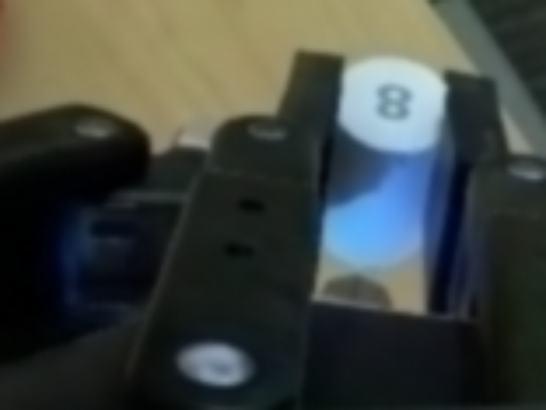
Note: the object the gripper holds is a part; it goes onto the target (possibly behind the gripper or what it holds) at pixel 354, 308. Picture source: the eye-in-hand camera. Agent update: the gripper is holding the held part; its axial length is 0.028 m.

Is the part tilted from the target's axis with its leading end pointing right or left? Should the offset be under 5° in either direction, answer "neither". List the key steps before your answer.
Leading end at [369, 217]
20 mm back along its center line: [386, 136]
If it were straight, that would be at [384, 134]
The difference has a component of 2.1 px right
At about 7.14 px/mm, that's 2.1 / 7.14 = 0.3 mm
Its top leans asin(0.3 / 20) = 1° that way, so its leading end points left
=> neither
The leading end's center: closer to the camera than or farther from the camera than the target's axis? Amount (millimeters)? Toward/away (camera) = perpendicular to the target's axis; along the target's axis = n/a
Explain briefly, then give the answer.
Leading end at [369, 217], target at [354, 308]
Gap along the axis ≈ 21.5 mm
Pushed straight on, it lands at [356, 292]
Its miss has a component of 15.4 px farther from the camera
Scale that way ≈ 5.14 px/mm
Offset = 15.4 / 5.14 = 3.0 mm
=> Farther, 3.0 mm
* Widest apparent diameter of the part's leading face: 116 px
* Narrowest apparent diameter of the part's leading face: 94 px
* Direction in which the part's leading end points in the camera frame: [-0.09, 0.61, 0.79]
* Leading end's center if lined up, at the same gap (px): [368, 233]
